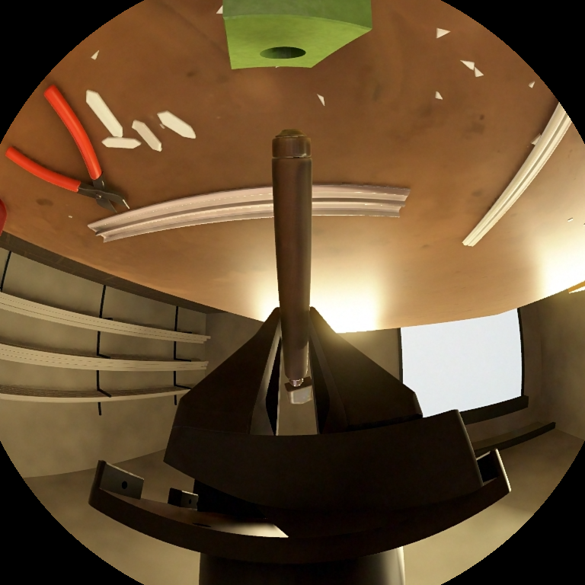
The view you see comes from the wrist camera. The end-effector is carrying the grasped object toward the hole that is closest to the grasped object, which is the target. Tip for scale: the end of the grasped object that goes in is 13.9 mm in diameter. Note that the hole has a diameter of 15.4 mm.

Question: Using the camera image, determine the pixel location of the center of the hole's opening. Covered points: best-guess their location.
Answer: (282, 53)
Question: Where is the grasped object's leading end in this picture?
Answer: (291, 129)
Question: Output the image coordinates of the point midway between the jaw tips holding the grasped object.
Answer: (294, 315)
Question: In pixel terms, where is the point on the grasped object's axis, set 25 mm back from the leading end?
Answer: (292, 197)
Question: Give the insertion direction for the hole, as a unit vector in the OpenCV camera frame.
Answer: [-0.02, -0.74, -0.67]
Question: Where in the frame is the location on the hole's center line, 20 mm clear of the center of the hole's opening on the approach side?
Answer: (284, 102)
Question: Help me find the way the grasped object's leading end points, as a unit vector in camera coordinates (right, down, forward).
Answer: [-0.02, -0.81, -0.58]
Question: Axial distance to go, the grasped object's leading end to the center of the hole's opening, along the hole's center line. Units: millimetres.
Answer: 30.4 mm
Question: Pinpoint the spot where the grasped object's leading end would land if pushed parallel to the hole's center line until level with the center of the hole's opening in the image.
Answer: (289, 50)
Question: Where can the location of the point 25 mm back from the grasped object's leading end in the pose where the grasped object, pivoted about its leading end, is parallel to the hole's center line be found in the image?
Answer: (292, 195)
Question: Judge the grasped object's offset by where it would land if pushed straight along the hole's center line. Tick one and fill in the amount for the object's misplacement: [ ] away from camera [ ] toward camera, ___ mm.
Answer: Toward camera, 3.8 mm
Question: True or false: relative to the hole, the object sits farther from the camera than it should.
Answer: False
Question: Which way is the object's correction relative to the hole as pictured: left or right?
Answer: Left
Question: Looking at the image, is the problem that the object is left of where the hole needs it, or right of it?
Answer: It's right of it.
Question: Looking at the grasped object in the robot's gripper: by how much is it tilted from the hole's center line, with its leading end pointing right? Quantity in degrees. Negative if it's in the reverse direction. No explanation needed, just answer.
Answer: 0
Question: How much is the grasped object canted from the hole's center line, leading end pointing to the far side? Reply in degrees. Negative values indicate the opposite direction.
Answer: 6
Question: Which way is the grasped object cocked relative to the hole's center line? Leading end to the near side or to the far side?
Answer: far side
